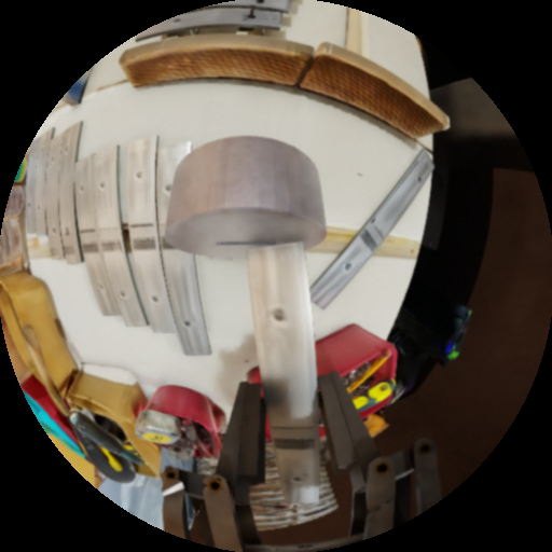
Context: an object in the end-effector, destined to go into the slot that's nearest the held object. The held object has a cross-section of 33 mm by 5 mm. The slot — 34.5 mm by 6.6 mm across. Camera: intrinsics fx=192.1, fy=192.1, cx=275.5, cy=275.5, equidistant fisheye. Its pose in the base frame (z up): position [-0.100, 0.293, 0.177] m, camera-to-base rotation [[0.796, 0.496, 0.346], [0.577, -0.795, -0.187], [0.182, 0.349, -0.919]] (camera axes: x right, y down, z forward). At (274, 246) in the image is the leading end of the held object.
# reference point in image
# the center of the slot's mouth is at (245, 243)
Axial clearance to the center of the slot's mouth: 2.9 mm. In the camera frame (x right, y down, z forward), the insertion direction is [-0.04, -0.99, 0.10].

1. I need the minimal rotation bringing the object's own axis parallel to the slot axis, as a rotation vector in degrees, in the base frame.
[0, -2, -4]
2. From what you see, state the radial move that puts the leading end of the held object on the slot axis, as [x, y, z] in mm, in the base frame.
[-12.3, -10.0, -3.3]
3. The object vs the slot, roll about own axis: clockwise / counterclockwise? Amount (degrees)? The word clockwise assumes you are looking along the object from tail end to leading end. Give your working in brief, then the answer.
Across its leading end, its midline runs from (246, 251) to (303, 242)
Matched to the slot, that would run from (244, 248) to (302, 244)
So it's rolled about 22° counterclockwise
Final answer: Counterclockwise, 22°
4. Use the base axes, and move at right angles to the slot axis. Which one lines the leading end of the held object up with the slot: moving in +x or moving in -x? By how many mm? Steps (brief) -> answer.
Move right ≈ -16.1 mm, along [0.80, 0.59, 0.10]
Move away from the camera ≈ 1.9 mm, along [0.33, -0.31, -0.89]
x: -16.1 × 0.8 + 1.9 × 0.33 = -12.3 mm
Final answer: -x, 12.3 mm
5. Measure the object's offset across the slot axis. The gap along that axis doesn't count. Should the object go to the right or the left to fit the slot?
It should go to the left.
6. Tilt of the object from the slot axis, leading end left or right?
Left
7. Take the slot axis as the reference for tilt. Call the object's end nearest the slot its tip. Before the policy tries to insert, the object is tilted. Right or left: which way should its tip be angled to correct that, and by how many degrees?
Right, 4 degrees
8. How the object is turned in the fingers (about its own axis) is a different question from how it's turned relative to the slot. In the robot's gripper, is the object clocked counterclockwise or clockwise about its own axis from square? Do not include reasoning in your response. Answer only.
Counterclockwise
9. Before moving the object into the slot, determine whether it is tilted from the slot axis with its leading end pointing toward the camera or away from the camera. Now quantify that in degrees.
Toward, 1°
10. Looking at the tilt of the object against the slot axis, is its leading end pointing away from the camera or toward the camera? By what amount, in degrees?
Toward, 1°
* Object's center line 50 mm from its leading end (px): (284, 335)
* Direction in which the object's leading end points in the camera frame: [-0.11, -0.99, 0.07]
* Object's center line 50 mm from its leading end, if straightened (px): (278, 336)
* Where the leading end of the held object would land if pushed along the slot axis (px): (274, 241)
